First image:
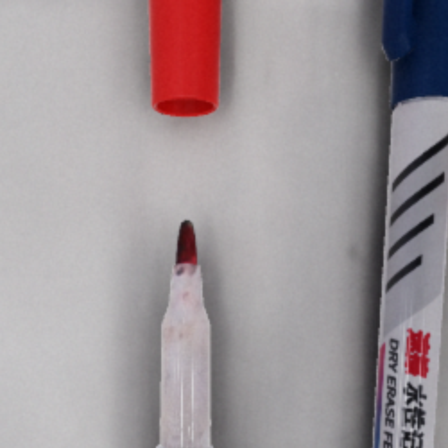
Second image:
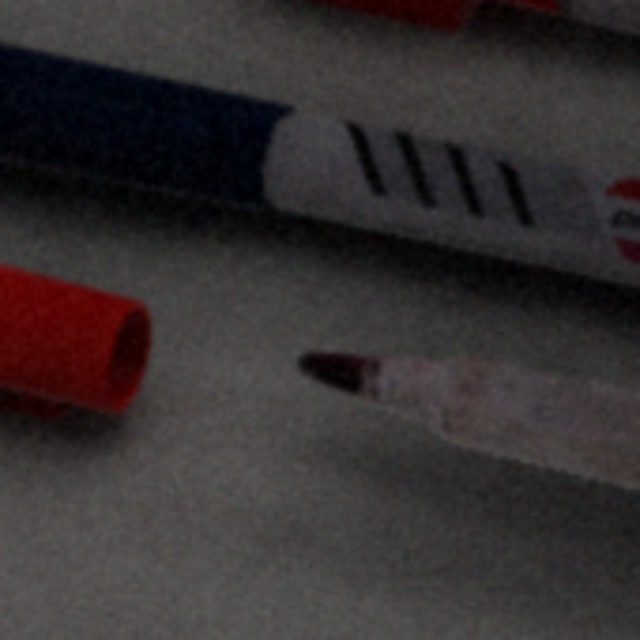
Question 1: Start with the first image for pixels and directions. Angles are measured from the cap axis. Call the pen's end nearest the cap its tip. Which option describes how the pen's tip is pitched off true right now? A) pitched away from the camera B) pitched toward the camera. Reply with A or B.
A
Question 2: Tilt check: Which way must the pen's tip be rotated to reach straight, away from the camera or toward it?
The tip must be rotated 2° toward the camera.
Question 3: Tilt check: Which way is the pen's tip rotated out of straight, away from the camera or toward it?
The tip is rotated 2° away from the camera.
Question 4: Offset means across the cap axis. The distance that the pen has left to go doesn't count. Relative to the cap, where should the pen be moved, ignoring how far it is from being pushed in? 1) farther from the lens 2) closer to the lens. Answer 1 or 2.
1
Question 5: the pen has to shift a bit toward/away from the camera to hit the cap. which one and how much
away, 4.3 mm
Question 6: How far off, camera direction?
4.3 mm too close to the camera.
